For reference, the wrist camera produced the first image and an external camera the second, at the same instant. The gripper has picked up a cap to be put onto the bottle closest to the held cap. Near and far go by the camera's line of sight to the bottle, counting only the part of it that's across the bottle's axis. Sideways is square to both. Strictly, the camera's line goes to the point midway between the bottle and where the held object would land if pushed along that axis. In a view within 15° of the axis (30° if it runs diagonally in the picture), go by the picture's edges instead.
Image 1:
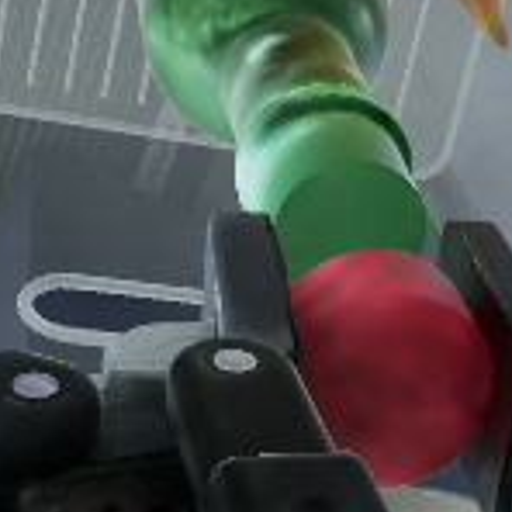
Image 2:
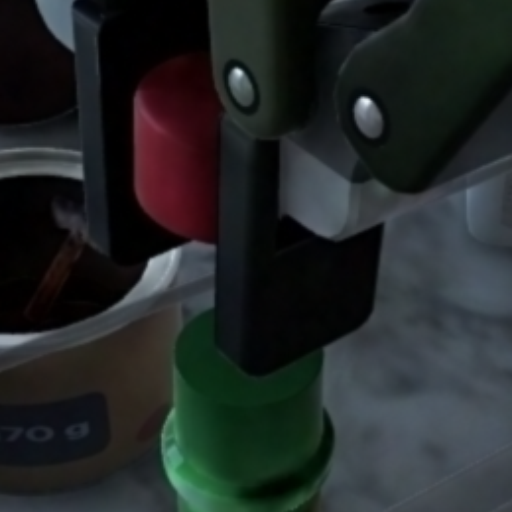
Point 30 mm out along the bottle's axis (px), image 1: (397, 352)
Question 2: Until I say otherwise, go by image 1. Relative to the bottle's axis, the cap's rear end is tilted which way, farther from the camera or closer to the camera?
Closer
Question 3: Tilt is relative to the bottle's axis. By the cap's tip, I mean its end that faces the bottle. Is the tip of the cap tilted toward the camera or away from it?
away
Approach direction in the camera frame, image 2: [-0.14, 0.72, 0.68]
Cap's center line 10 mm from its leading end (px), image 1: (383, 384)
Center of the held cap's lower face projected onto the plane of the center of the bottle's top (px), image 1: (327, 236)
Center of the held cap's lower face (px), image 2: (232, 191)
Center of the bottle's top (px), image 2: (249, 351)
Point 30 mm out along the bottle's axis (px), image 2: (250, 185)
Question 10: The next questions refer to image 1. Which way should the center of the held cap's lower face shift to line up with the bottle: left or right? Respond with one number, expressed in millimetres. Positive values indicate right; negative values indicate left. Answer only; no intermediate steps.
2.9
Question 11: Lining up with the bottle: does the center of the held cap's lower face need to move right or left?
Right
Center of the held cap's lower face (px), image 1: (366, 343)
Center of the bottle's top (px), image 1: (349, 234)
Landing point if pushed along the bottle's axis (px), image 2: (233, 340)
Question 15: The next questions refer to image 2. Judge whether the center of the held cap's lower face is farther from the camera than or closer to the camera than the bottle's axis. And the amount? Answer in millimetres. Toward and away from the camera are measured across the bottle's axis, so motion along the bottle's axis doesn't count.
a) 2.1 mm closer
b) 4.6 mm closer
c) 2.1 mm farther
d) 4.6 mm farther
c
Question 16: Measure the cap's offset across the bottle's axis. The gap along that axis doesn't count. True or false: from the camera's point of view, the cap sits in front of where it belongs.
False
